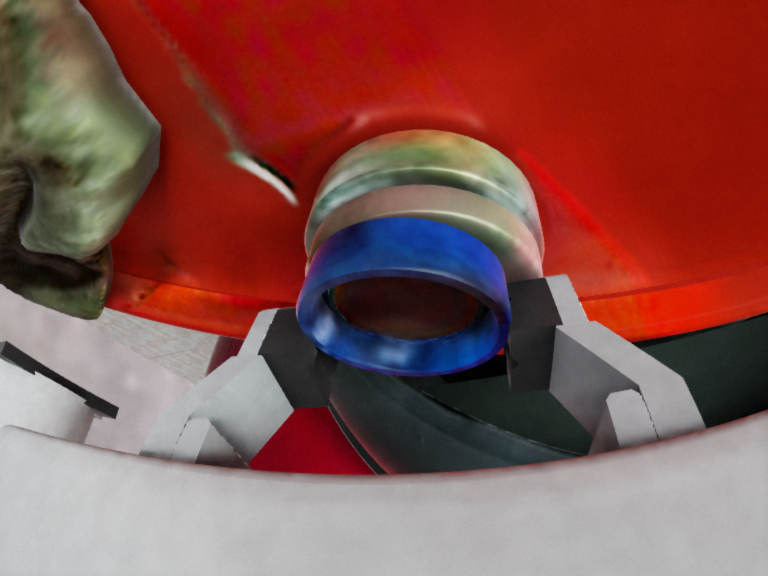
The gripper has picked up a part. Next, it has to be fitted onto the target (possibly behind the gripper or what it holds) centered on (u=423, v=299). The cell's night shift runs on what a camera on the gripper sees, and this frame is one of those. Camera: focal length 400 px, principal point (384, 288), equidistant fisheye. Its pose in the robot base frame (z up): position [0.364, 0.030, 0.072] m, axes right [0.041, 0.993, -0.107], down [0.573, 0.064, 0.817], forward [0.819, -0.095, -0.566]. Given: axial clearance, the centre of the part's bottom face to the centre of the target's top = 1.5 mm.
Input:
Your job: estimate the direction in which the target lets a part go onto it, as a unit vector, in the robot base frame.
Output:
[0.00, 0.00, -1.00]
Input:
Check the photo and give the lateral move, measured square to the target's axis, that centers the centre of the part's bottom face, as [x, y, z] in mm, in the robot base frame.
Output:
[7.9, 3.5, 0.0]
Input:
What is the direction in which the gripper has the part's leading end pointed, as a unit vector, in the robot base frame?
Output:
[0.01, 0.00, -1.00]
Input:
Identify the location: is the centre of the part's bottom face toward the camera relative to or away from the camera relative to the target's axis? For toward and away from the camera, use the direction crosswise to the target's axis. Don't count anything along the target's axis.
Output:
toward
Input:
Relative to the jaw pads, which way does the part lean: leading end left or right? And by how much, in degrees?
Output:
right, 5°
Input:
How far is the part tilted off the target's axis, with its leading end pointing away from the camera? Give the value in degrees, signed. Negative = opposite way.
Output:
0
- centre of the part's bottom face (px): (407, 283)
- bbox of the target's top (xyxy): [304, 212, 543, 352]
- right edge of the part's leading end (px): (502, 290)
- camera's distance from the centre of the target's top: 8.9 cm
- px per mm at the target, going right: 4.5
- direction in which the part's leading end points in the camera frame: [0.10, -0.81, 0.57]
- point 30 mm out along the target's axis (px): (413, 431)
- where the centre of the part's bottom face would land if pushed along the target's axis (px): (407, 277)
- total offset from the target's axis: 8.6 mm
